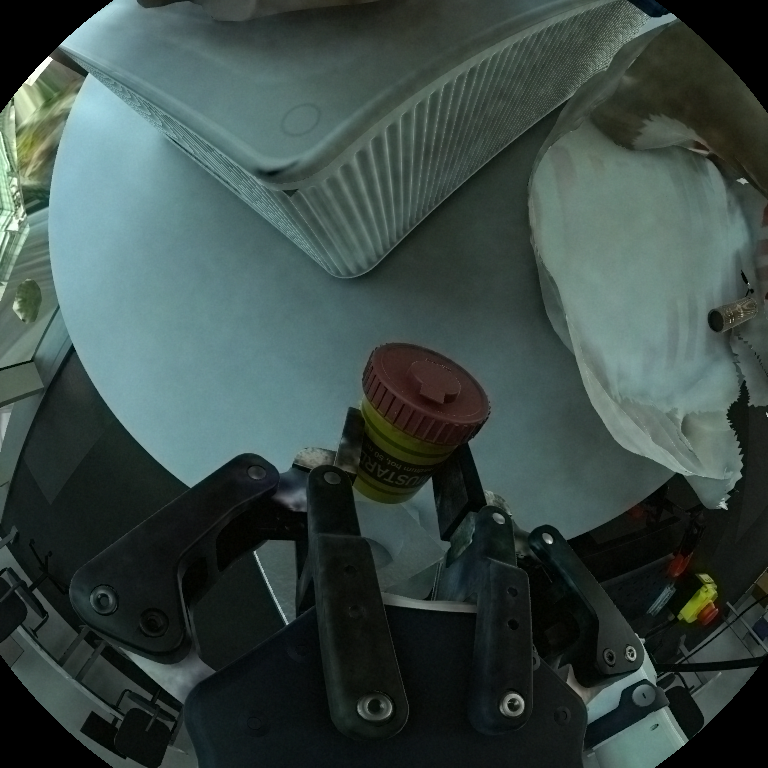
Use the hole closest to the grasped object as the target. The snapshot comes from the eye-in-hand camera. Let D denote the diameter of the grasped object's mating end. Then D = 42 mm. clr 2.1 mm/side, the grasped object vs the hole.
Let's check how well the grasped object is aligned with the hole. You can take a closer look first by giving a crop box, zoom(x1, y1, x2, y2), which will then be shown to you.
zoom(240, 300, 580, 640)
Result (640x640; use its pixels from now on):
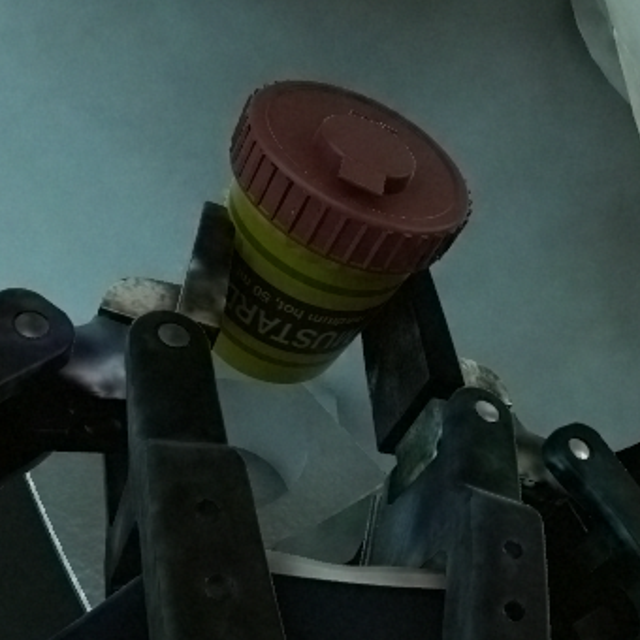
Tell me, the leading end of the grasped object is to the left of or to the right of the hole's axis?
right
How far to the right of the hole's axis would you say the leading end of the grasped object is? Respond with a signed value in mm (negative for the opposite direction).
7.9
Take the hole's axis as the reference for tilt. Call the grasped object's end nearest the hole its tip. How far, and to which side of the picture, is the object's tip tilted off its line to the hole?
15.1° to the left
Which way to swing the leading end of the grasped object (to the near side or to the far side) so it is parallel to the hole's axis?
near side
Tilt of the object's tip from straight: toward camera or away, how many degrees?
Away, 4.9°
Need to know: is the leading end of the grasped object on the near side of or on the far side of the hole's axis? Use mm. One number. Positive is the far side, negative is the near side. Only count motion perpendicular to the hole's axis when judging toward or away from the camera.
11.0
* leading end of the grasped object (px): (266, 321)
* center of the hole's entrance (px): (222, 440)
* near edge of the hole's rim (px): (212, 512)
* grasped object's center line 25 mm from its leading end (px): (306, 251)
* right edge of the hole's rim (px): (307, 449)
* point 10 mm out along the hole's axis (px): (224, 419)
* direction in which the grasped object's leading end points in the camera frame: [-0.35, 0.78, 0.52]
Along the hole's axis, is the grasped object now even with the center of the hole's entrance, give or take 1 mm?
no
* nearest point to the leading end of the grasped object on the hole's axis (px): (230, 350)
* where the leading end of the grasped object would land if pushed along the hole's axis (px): (254, 413)
